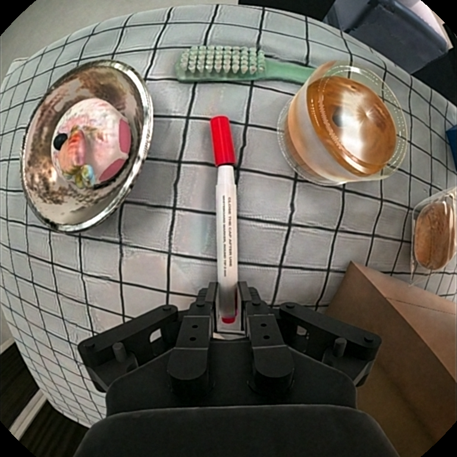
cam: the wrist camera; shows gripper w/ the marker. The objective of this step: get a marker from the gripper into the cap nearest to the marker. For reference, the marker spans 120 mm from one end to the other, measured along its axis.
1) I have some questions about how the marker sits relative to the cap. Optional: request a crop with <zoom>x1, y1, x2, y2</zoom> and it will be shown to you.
<zoom>170, 140, 270, 240</zoom>
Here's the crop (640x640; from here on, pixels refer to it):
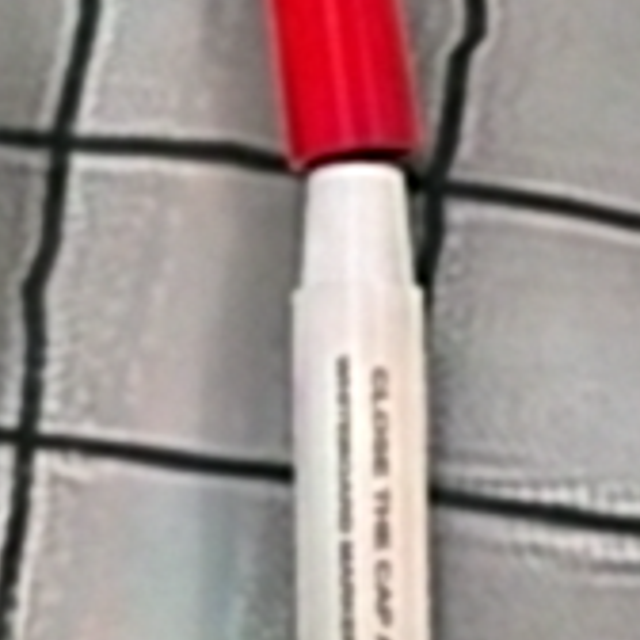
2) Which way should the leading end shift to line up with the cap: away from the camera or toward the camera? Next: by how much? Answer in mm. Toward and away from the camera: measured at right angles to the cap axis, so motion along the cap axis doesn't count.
Can't tell exactly from this view: somewhere between 7.0 mm toward and 7.0 mm away. I'd look again from closer, or from another side.
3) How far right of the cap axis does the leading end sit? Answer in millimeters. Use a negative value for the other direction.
-0.4
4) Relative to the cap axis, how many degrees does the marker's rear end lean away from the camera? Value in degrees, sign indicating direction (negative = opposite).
-7
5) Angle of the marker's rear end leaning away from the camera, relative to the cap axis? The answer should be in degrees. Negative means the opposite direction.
-7
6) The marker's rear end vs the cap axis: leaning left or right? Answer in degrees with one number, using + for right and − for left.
-7
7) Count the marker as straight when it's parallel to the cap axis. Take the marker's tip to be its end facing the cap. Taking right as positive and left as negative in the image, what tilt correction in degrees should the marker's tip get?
-7°
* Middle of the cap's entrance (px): (356,158)
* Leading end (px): (355,174)
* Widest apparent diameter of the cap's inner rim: 114 px
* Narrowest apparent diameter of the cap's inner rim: 16 px
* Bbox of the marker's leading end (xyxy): [307, 161, 403, 186]
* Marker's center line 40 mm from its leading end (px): (361,517)
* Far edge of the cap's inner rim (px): (357,166)
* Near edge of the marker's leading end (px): (354,161)
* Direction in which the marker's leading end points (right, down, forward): [-0.02, -1.00, -0.04]
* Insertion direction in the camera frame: [-0.14, -0.98, -0.16]
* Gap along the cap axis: 2.1 mm
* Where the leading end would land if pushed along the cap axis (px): (353,157)
